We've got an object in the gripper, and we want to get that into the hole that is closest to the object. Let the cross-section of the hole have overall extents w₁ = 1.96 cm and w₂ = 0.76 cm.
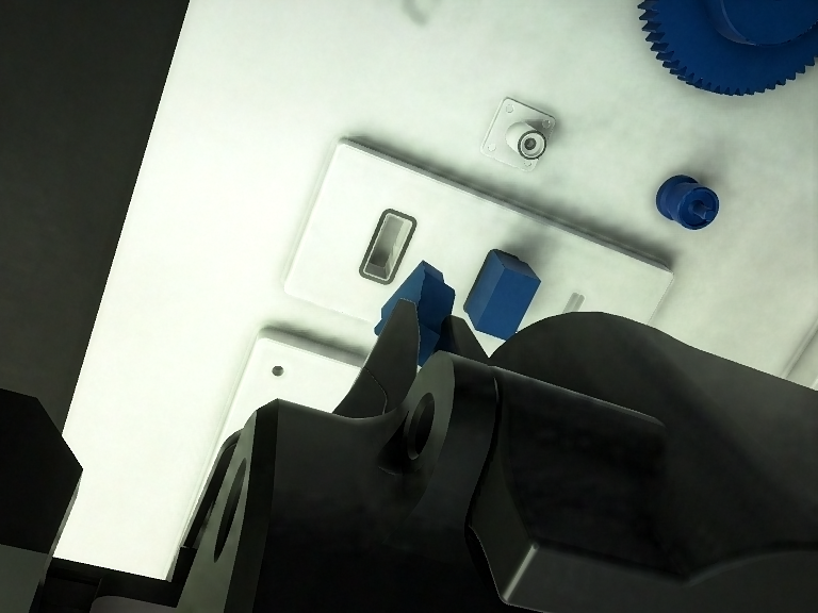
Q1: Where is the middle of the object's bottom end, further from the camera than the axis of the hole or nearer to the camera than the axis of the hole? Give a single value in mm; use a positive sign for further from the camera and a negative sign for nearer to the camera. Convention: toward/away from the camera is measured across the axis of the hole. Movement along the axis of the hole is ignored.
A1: +2.0
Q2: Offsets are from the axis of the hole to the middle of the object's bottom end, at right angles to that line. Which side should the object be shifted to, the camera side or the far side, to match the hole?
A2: The camera side, 2.0 mm.
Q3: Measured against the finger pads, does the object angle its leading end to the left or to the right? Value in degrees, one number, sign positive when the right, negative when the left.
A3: +1
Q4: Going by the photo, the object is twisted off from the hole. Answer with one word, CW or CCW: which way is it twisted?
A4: CW
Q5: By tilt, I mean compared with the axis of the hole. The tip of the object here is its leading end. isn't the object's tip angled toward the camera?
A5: yes
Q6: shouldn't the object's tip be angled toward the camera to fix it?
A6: no
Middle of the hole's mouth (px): (387, 247)
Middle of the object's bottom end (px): (411, 291)
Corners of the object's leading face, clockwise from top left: (422, 259), (442, 273), (400, 321), (380, 309)
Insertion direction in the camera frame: [-0.11, -0.39, 0.92]
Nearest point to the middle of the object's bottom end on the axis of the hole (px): (398, 287)
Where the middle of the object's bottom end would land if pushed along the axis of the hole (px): (398, 250)
